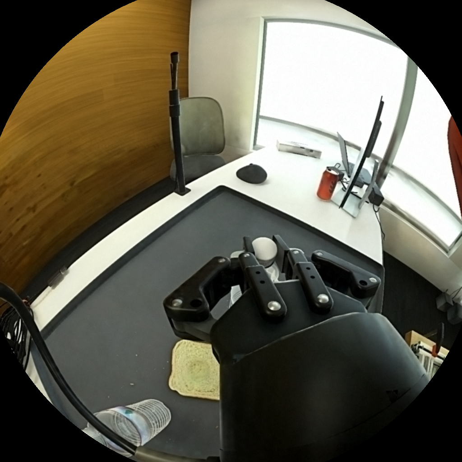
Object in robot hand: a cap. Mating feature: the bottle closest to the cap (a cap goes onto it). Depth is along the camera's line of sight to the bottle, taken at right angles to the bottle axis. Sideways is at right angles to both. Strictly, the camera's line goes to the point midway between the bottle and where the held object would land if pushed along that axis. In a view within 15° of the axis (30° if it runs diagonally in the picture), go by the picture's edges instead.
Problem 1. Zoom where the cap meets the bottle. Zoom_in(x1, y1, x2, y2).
zoom_in(220, 230, 320, 330)
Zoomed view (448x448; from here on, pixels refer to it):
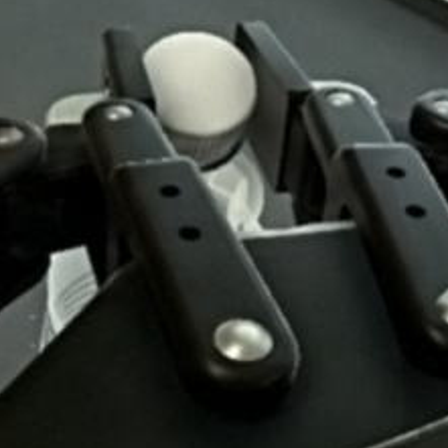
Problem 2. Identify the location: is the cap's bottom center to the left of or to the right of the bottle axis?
left
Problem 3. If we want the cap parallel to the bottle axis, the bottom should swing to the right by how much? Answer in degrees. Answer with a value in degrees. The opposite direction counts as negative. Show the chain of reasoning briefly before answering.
Bottom at (186, 119)
10 mm back along its center line: (193, 96)
If it were straight, that would be at (194, 91)
The difference has a component of 0.0 px to the right
At about 4.71 px/mm, that's 0.0 / 4.71 = 0.0 mm
Its back end leans asin(0.0 / 10) = 0° that way
=> 0
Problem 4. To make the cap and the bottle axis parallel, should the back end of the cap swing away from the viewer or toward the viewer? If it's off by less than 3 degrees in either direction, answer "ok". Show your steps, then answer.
Bottom at (186, 119)
10 mm back along its center line: (193, 96)
If it were straight, that would be at (194, 91)
The difference has a component of 4.9 px toward the viewer
At about 3.66 px/mm, that's 4.9 / 3.66 = 1.3 mm
Its back end leans asin(1.3 / 10) = 7° that way, so its bottom points away from the viewer
=> away
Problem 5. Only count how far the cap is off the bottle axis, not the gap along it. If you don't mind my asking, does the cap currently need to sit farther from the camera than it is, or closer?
closer
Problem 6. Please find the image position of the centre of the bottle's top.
(202, 188)
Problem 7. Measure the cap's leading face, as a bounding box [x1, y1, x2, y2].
[124, 67, 247, 175]
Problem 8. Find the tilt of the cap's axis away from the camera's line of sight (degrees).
30
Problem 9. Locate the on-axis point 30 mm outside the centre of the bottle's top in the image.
(234, 105)
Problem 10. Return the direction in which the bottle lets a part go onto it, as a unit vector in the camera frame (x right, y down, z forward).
[-0.04, 0.70, 0.71]
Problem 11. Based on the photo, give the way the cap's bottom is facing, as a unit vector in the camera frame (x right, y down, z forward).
[0.01, 0.60, 0.80]
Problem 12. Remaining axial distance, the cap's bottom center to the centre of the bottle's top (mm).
4.9 mm
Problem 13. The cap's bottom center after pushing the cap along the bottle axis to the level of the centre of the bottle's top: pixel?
(182, 132)
